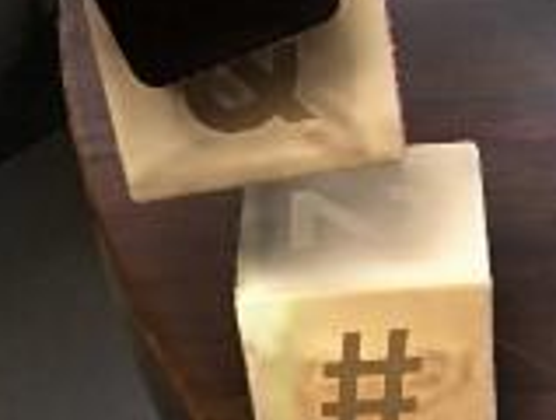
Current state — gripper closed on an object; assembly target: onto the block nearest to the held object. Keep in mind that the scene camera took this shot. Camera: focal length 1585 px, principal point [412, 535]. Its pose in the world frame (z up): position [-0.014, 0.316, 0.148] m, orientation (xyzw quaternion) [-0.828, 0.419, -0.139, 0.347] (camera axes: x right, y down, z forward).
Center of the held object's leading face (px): [272, 139]
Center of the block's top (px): [360, 212]
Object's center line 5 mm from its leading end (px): [264, 96]
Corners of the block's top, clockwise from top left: [244, 152], [477, 137], [491, 280], [231, 296]
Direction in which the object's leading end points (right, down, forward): [0.14, 0.83, 0.54]
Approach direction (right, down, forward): [0.06, 0.69, 0.72]
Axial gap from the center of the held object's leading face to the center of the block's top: 13.1 mm
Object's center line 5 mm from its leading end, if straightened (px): [266, 100]
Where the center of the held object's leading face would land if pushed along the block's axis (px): [286, 235]
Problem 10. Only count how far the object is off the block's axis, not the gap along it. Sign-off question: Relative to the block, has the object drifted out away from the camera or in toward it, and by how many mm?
In toward the camera, 2.9 mm
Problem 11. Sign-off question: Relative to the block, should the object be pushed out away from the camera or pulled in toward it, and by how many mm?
Out away from the camera, 2.9 mm
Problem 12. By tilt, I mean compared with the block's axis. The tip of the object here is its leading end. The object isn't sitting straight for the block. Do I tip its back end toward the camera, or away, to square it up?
Toward
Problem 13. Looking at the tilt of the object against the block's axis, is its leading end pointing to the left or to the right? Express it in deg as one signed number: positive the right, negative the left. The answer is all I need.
3
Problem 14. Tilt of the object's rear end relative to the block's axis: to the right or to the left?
Left
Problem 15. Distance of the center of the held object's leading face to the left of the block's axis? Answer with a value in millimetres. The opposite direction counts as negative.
9.2
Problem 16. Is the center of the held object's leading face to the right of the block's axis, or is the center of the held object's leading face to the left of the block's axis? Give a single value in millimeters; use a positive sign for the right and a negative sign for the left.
-9.2
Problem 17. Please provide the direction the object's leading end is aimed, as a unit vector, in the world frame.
[-0.13, -0.20, -0.97]
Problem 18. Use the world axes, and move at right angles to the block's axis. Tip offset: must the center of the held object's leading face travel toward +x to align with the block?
Yes
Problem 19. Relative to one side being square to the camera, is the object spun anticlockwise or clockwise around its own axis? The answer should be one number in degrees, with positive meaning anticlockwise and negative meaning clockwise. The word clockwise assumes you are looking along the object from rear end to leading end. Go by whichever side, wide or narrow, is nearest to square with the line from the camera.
-5
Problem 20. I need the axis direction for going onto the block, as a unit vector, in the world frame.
[0.00, 0.00, -1.00]
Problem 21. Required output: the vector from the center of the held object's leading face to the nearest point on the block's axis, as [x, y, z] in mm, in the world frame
[8.5, -4.6, 0.0]
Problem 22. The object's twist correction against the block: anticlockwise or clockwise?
The twist correction is clockwise.
